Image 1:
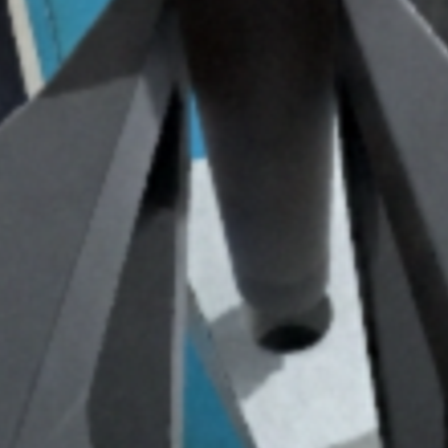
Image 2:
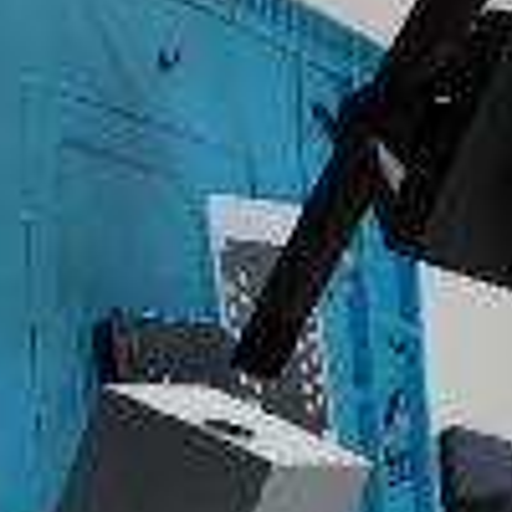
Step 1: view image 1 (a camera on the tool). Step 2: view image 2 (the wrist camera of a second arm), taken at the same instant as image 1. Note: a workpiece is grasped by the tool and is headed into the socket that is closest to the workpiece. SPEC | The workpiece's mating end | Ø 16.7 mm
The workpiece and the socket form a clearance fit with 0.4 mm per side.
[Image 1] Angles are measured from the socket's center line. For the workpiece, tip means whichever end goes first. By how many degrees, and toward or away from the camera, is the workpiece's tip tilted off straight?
4 degrees, away from the camera.
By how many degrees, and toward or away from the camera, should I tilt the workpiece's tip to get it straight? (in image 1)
4 degrees, toward the camera.
